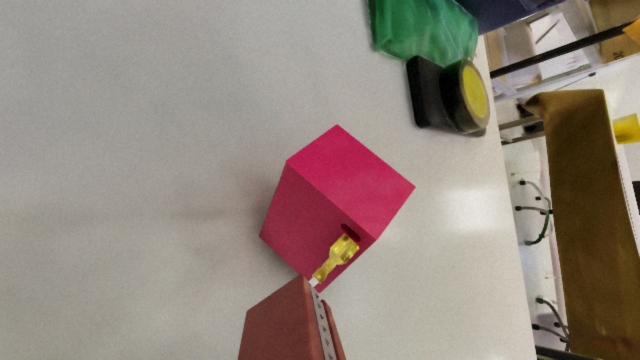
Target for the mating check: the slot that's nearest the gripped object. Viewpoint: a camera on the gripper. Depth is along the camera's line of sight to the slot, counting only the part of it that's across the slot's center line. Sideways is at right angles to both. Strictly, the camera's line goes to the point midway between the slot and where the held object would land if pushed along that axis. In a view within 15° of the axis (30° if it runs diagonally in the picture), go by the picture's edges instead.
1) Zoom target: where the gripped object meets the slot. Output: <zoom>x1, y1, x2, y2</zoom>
<zoom>290, 180, 400, 290</zoom>
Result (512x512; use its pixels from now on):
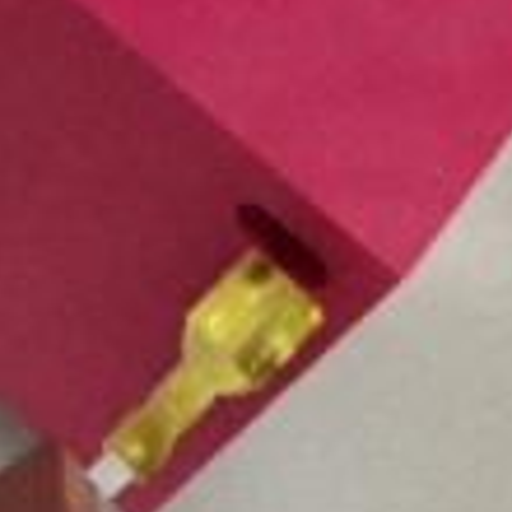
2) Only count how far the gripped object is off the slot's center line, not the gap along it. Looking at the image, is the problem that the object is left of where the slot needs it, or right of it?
It's right of it.
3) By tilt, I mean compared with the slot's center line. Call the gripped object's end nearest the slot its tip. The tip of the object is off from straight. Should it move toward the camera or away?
away
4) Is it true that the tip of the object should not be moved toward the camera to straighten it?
Yes
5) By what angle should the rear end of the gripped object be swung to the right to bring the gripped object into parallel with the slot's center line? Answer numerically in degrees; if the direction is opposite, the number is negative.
+1
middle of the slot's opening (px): (281, 245)
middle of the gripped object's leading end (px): (290, 278)
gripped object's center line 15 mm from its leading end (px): (160, 432)
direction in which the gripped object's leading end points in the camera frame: [0.64, -0.60, 0.48]
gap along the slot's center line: 2 mm
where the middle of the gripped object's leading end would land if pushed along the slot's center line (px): (302, 263)
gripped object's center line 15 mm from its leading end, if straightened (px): (172, 422)
